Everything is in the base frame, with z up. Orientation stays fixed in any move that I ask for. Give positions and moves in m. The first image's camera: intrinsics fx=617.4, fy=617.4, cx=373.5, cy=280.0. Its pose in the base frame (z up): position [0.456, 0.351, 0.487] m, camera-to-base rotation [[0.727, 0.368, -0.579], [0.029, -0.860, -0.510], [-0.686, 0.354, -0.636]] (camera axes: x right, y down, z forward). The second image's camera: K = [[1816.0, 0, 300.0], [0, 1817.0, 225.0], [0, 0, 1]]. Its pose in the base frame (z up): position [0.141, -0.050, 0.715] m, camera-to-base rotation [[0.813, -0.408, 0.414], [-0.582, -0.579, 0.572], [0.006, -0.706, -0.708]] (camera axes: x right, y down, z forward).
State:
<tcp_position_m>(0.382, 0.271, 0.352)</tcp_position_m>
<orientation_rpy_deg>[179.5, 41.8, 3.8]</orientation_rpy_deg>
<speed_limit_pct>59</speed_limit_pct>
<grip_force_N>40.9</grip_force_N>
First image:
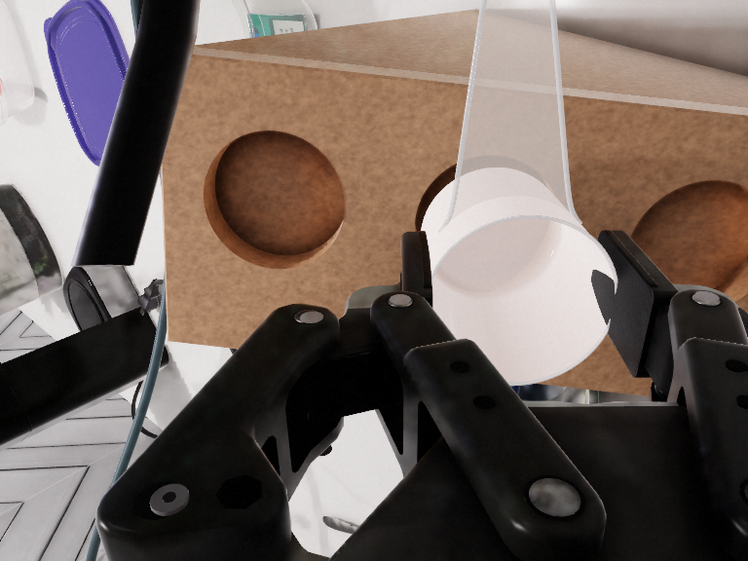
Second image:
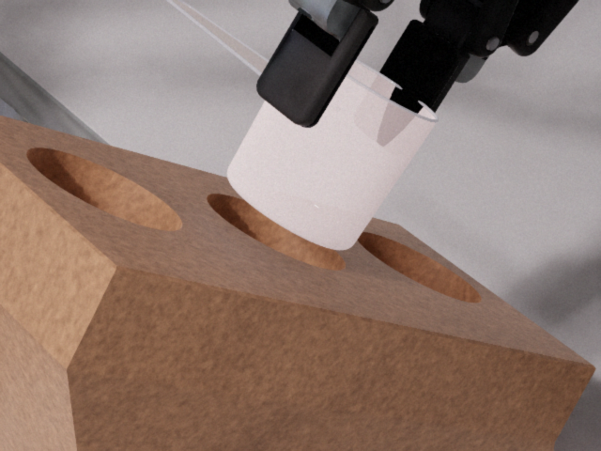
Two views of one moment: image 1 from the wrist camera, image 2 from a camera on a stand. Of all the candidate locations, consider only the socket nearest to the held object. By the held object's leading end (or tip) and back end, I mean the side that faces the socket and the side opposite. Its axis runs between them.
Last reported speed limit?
59%
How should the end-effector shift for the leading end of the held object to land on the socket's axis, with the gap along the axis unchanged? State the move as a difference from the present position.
(0.000, 0.000, 0.000)
